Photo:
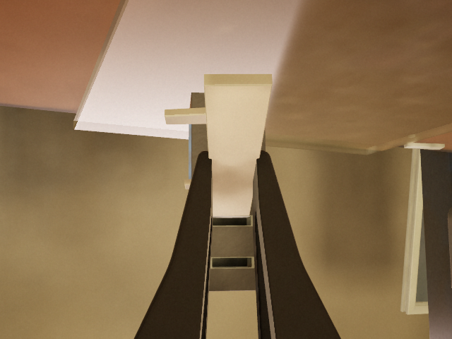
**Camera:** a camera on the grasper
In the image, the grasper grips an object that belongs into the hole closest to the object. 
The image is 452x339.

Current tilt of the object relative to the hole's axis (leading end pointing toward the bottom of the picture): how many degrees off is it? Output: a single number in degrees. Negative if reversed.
13
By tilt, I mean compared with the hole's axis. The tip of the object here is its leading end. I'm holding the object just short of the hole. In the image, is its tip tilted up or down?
Down
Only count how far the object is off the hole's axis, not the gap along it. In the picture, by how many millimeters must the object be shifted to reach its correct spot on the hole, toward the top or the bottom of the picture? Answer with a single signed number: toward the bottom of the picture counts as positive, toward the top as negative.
+2.8 mm
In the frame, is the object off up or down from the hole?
up
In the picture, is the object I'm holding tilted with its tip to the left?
No
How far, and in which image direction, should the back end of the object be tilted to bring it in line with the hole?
6° to the right
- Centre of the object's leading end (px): (230, 212)
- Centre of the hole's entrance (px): (231, 220)
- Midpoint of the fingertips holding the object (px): (233, 157)
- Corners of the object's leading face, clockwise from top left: (212, 209), (249, 208), (249, 215), (212, 216)
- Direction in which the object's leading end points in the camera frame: [0.00, 0.38, 0.93]
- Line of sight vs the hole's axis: 7°
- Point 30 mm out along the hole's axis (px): (243, 215)
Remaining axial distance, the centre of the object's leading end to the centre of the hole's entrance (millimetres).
Hard to tell when looking along the axis: about 0 to 15 mm. A side view would settle it.
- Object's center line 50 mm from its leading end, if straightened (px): (253, 198)
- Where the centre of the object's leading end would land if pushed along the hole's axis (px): (230, 212)
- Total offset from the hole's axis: 2.8 mm
